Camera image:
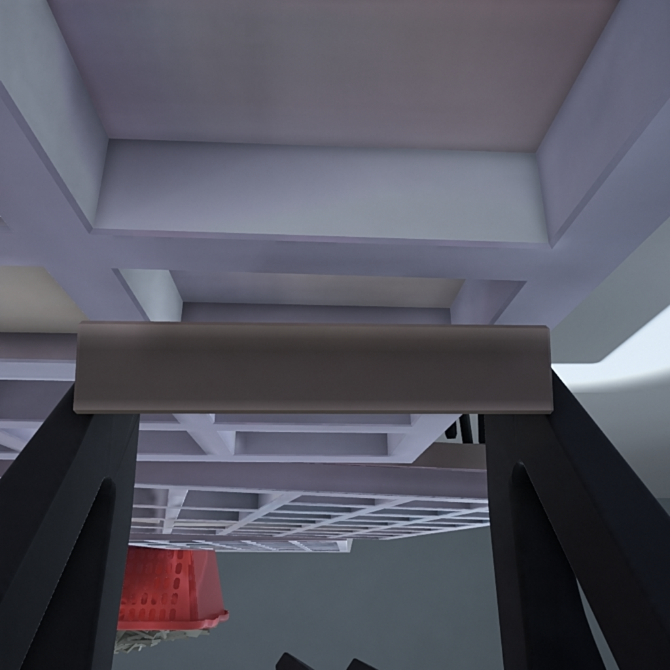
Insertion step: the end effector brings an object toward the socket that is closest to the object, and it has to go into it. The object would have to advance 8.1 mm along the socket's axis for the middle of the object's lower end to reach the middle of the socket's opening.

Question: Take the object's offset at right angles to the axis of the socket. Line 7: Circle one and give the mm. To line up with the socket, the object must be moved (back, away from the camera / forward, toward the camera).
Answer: Back, away from the camera, 15.1 mm

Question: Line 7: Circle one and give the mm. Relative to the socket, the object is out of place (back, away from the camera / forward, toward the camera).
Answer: Forward, toward the camera, 15.1 mm

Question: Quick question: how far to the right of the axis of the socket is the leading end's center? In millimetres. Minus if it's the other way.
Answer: -0.6

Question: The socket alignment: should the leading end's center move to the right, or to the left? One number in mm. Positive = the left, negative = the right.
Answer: -0.6

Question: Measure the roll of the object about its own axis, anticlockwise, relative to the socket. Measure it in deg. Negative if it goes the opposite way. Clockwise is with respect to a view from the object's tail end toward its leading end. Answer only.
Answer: -0.9

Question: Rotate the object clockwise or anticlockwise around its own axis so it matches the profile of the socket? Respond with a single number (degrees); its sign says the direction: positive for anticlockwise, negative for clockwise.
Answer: +0.9

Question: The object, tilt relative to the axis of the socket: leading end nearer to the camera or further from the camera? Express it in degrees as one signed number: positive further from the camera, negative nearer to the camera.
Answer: -14.3

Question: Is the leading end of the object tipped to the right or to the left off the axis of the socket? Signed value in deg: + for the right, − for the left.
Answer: -0.7

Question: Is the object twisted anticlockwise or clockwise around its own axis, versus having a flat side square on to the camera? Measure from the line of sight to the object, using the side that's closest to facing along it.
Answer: clockwise

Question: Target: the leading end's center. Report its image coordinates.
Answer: x=314, y=341

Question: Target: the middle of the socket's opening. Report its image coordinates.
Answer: x=318, y=329

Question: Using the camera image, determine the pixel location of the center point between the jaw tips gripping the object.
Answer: x=314, y=372

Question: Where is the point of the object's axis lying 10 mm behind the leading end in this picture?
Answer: x=314, y=413

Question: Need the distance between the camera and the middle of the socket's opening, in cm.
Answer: 10.1 cm

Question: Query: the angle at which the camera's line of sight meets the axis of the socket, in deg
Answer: 67.9

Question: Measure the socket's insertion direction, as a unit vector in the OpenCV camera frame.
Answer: [0.00, -0.93, 0.37]

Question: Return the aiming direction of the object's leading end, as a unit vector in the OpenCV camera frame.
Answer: [0.00, -0.99, 0.13]

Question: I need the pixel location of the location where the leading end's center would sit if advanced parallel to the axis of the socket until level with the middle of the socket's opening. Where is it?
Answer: x=315, y=290

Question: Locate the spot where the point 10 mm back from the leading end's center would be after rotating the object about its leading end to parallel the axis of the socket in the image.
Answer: x=313, y=411

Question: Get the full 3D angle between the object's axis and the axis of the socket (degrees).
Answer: 14.3
